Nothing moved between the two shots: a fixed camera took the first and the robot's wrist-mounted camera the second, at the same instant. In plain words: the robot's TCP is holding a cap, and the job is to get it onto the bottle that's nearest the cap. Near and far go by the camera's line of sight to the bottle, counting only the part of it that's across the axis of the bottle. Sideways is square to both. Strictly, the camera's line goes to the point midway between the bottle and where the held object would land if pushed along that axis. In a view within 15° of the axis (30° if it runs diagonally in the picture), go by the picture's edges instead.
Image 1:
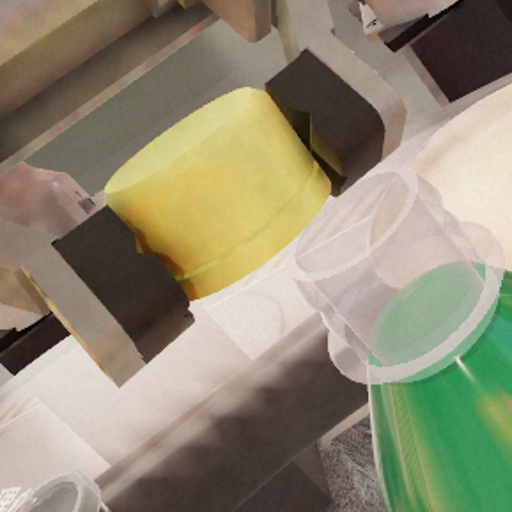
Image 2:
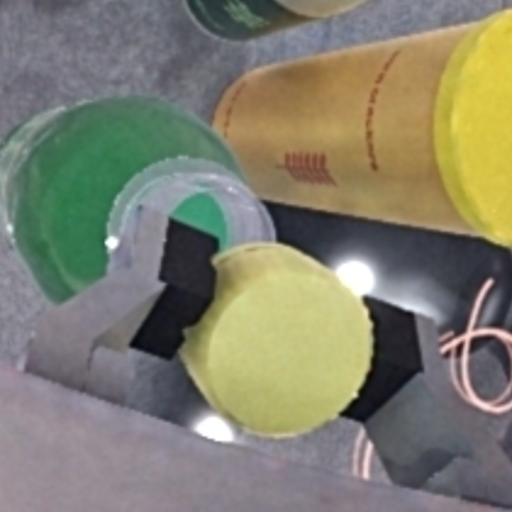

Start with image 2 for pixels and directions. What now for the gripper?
Swing the cap's rear end 5° toward the top of the picture and 6° away from the viewer, pivoting on its leading end. Move the cap 9 mm toward the top of the picture and 12 mm toward the viewer. Then slide it straight on.
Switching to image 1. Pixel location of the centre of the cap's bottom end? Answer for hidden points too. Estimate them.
[249, 235]
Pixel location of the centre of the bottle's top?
[350, 220]
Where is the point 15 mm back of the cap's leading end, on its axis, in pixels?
[194, 160]
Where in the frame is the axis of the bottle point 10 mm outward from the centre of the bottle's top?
[313, 174]
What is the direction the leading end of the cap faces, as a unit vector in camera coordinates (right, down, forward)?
[0.54, 0.81, 0.24]
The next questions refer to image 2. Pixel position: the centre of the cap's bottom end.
[259, 325]
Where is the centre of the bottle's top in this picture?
[214, 248]
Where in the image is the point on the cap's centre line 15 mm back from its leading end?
[283, 348]
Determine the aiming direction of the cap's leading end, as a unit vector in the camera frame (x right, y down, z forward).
[-0.31, 0.00, 0.95]
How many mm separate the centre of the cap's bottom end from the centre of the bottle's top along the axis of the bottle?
6 mm
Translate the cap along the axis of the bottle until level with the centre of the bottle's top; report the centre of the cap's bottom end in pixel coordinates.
[247, 318]
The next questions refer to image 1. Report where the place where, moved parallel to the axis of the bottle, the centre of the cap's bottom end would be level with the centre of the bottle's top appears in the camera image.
[272, 262]
